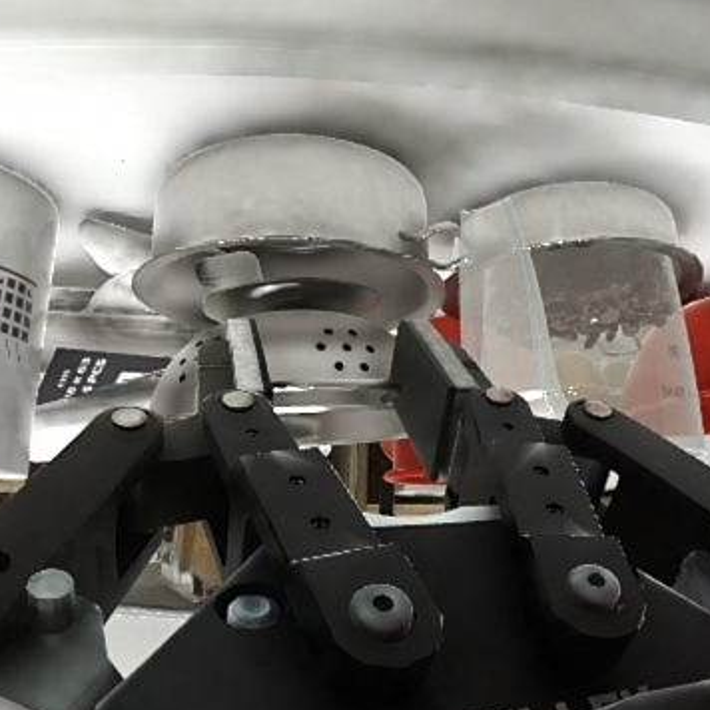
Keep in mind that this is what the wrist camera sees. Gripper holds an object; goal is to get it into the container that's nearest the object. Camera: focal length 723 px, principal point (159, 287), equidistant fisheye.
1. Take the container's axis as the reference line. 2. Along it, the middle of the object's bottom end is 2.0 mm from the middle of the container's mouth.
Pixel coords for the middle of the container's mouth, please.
(288, 299)
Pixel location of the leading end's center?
(291, 304)
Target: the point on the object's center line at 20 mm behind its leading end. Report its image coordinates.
(292, 366)
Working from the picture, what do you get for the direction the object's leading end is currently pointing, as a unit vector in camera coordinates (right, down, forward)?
[0.02, -0.96, 0.30]
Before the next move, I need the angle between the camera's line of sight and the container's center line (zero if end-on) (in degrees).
72°
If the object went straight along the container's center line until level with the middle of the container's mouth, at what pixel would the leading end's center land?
(291, 298)
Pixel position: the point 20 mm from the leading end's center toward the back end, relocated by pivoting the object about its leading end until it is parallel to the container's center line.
(289, 366)
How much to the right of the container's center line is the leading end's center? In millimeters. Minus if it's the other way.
1
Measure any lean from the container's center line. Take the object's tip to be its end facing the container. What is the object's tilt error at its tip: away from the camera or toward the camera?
The tip is off by 2° toward the camera.
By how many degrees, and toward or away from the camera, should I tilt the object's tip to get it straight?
2 degrees, away from the camera.
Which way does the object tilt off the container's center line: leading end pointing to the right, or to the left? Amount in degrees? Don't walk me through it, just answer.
left, 3°
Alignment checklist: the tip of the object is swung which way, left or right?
left
